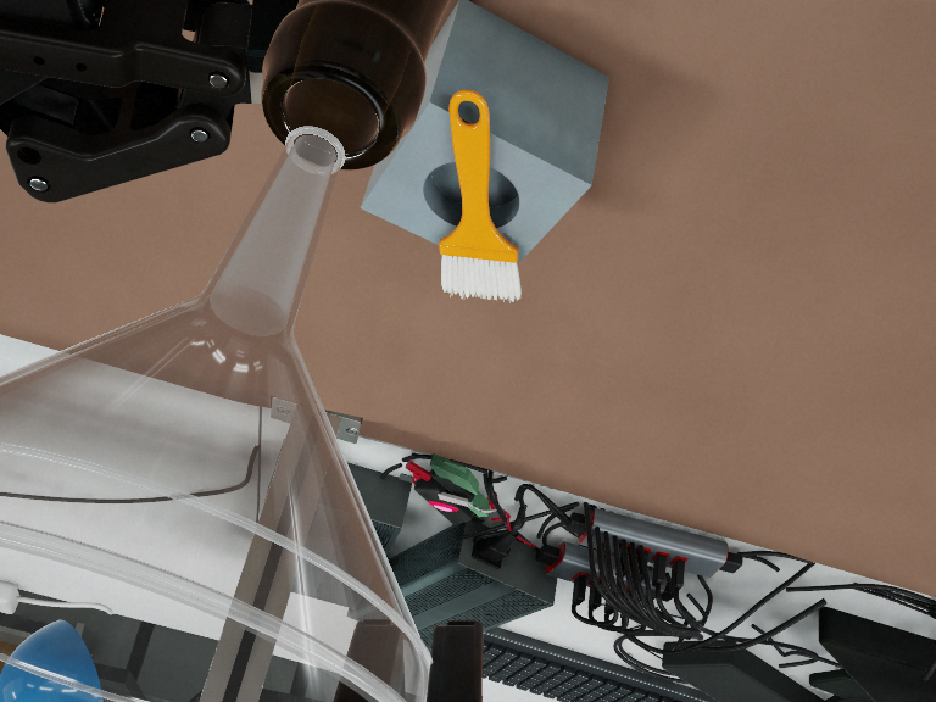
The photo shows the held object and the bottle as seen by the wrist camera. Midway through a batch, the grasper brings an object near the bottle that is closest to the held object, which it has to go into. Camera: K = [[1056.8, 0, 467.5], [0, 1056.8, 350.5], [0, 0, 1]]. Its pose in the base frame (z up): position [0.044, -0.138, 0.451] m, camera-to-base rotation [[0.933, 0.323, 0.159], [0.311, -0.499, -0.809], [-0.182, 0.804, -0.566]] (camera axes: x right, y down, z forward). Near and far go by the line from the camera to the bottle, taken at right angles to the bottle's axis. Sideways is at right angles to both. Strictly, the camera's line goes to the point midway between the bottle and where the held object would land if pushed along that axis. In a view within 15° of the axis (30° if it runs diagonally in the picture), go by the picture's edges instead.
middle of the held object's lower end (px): [316, 148]
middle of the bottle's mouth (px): [329, 120]
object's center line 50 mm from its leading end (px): [233, 343]
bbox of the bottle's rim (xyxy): [281, 80, 378, 156]
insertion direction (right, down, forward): [0.18, -0.80, 0.57]
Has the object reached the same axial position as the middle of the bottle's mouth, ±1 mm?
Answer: no
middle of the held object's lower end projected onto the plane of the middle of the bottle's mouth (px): [323, 129]
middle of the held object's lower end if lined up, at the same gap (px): [322, 138]
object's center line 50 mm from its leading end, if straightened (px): [240, 348]
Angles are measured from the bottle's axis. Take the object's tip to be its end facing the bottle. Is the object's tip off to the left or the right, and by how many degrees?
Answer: The right, 2°
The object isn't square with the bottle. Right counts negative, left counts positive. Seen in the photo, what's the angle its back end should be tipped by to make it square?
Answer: -2°
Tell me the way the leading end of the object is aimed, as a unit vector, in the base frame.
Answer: [0.03, -0.02, -1.00]
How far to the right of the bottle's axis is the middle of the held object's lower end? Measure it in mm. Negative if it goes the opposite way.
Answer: -0.4
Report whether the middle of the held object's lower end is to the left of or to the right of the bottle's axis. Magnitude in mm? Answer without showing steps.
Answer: left, 0.4 mm
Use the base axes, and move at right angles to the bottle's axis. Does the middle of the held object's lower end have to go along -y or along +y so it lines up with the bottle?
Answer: +y
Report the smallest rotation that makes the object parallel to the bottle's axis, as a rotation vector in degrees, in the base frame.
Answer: [1, 2, 0]
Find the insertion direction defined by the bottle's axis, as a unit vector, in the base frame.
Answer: [0.00, 0.00, -1.00]
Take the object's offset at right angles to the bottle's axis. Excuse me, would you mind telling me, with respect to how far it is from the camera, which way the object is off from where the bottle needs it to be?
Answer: Too far from the camera
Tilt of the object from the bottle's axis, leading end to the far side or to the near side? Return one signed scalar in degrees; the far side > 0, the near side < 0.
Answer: 1
